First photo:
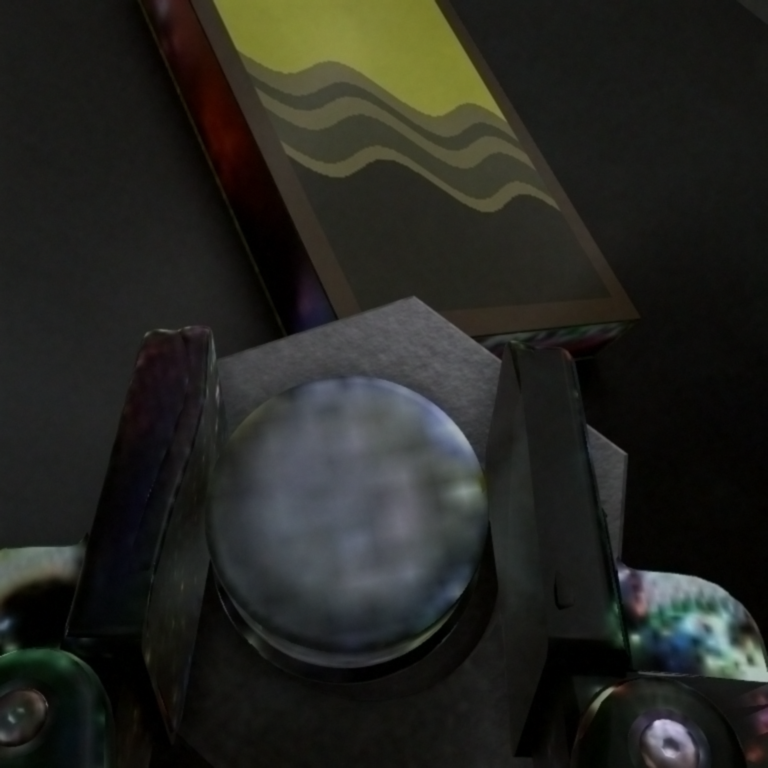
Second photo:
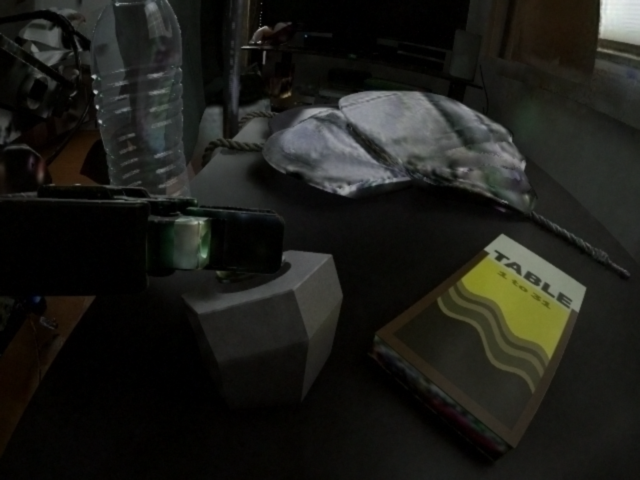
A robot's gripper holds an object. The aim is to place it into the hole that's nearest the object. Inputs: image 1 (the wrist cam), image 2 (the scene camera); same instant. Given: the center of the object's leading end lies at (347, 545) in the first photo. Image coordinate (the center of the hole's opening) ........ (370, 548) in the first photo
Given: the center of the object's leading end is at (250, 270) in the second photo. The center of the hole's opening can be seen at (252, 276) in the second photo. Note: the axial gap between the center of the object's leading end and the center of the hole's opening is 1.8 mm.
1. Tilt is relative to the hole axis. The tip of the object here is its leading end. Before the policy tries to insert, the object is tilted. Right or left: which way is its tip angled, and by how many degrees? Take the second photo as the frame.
Left, 2 degrees
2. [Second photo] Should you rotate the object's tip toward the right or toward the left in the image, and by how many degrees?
Toward the right, 2°
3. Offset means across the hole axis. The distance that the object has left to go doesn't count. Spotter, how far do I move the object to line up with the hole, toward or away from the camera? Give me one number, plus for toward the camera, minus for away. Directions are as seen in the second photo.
+3 mm
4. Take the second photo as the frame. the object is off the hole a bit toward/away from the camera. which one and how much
away, 3 mm
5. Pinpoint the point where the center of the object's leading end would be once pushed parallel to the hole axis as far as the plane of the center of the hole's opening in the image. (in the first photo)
(347, 548)
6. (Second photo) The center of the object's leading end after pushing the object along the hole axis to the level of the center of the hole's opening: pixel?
(252, 274)
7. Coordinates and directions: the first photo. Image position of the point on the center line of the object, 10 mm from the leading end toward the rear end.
(346, 524)
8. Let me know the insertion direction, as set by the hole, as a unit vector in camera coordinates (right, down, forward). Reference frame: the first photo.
[-0.03, 0.37, 0.93]
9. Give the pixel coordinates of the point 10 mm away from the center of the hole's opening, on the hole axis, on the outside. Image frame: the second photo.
(245, 254)
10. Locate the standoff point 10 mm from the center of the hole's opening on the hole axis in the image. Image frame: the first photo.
(372, 530)
